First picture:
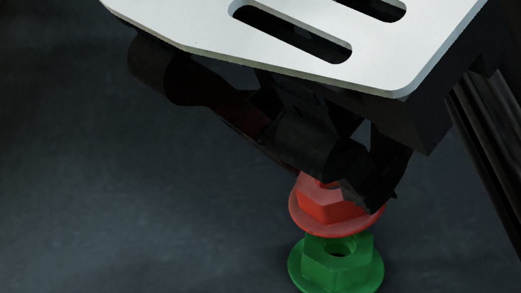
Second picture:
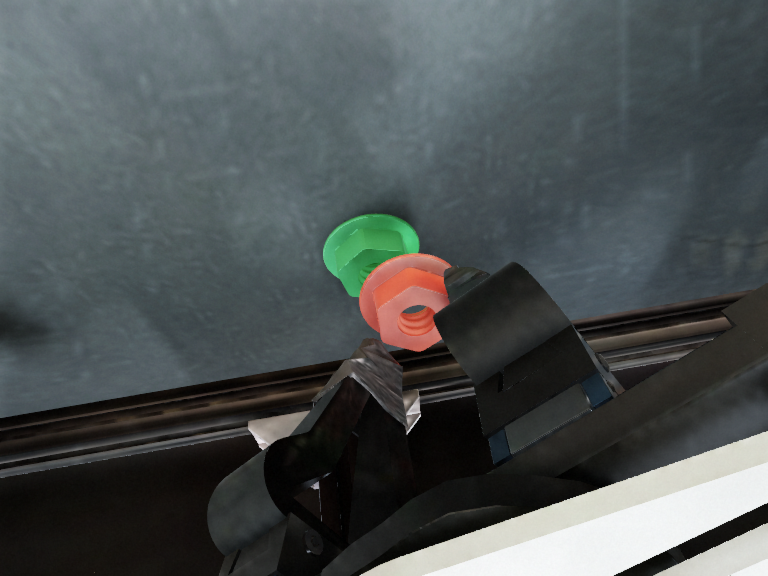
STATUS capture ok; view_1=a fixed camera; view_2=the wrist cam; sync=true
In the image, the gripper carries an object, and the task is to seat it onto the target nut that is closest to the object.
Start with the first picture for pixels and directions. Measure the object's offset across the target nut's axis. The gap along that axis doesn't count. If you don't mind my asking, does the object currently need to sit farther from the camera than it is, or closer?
closer

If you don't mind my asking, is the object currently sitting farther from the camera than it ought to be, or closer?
farther

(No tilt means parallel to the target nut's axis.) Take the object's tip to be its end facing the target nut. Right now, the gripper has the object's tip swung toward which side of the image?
Right

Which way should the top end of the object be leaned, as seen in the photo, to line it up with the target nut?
Right

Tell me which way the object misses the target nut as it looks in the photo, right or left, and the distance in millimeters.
Left, 2 millimeters

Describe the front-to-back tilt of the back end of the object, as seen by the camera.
Leaning toward the camera
